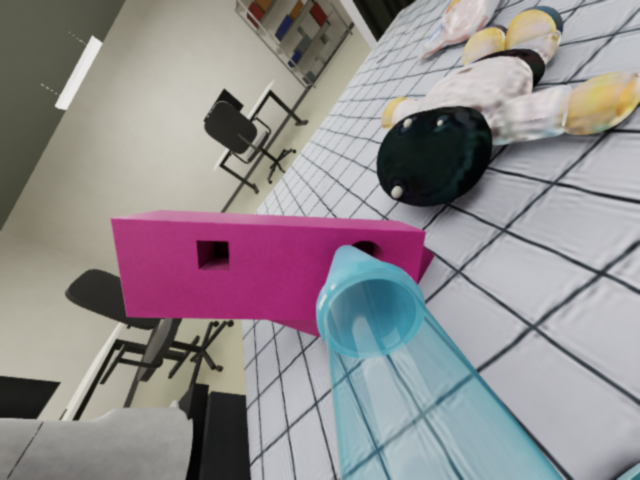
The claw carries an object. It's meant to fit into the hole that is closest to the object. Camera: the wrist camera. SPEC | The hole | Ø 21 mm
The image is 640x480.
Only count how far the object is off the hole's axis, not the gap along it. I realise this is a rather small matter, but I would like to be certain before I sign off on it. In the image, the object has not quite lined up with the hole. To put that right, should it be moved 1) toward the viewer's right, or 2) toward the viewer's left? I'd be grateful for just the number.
1

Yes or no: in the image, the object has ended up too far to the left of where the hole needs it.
Yes

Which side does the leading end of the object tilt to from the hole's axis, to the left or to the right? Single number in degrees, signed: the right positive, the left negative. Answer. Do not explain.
-1

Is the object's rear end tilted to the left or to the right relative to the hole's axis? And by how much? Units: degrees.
Right, 1°

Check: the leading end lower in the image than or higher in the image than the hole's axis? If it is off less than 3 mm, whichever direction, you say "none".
Higher

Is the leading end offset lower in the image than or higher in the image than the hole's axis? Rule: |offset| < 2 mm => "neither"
Higher

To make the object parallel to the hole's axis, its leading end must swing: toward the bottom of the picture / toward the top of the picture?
Down

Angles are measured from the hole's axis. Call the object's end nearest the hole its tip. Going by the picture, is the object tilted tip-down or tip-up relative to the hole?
tip-up
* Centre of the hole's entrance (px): (363, 260)
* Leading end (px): (346, 255)
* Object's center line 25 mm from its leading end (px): (356, 281)
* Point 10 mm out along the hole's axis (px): (368, 268)
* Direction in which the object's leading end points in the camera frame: [-0.06, -0.34, 0.94]
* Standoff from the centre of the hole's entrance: 1.8 mm
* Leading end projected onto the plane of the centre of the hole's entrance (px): (345, 254)
